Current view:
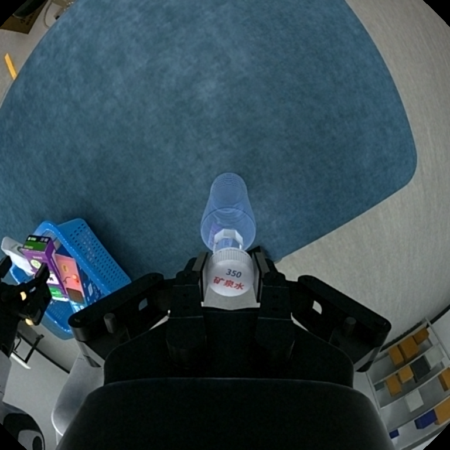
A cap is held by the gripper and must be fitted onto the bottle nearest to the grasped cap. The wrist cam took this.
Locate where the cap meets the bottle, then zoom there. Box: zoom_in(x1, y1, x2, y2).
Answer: zoom_in(170, 210, 270, 310)
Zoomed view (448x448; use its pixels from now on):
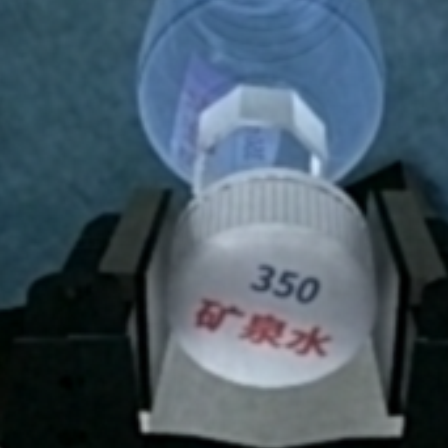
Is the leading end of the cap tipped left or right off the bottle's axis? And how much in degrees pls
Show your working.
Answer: Leading end at [271, 251]
10 mm back along its center line: [271, 288]
If it were straight, that would be at [271, 290]
The difference has a component of 0.3 px left
At about 6.33 px/mm, that's 0.3 / 6.33 = 0.0 mm
Its rear end leans asin(0.0 / 10) = 0° that way
Final answer: 0°
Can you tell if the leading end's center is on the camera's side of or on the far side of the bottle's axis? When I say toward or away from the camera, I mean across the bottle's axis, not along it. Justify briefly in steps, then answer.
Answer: Leading end at [271, 251], bottle at [259, 176]
Gap along the axis ≈ 29.8 mm
Pushed straight on, it lands at [271, 154]
Its miss has a component of 22.3 px towards the camera
Scale that way ≈ 4.26 px/mm
Offset = 22.3 / 4.26 = 5.2 mm
Final answer: Camera's side
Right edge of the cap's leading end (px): [370, 251]
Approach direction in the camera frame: [0.02, -0.46, 0.89]
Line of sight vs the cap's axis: 36°
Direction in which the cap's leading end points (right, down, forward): [0.03, -0.42, 0.91]
